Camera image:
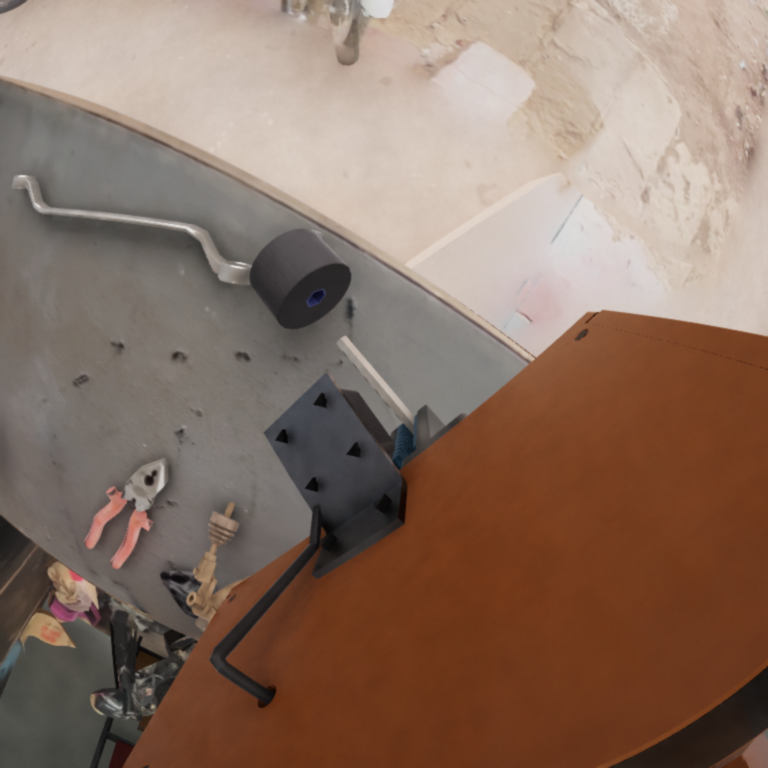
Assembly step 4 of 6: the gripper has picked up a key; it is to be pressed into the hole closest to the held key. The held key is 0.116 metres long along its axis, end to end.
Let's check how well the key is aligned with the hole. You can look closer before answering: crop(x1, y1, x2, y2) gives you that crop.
crop(260, 270, 400, 410)
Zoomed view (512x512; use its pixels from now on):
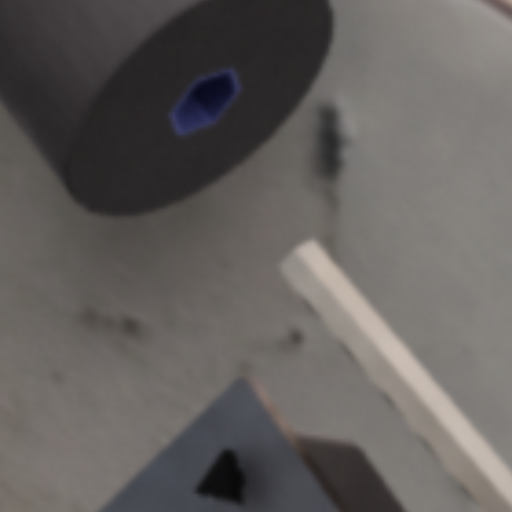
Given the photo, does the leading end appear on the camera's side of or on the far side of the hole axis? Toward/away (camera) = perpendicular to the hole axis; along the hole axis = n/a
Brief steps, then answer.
Leading end at (295, 255), hole at (205, 101)
Gap along the axis ≈ 30.4 mm
Pushed straight in, it lands at (175, 112)
Its miss has a component of 11.4 px towards the camera
Scale that way ≈ 3.23 px/mm
Offset = 11.4 / 3.23 = 3.5 mm
=> camera's side
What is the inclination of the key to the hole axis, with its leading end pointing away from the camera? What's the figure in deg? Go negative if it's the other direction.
-9
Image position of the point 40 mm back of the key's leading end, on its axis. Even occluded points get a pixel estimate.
(481, 471)
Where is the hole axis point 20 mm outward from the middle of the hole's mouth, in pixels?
(282, 192)
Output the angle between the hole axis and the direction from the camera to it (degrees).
61°
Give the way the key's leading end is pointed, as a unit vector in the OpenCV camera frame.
[-0.65, -0.76, 0.06]
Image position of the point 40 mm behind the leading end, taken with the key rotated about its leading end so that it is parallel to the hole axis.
(475, 469)
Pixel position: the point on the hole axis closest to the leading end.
(325, 242)
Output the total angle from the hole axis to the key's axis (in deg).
9°
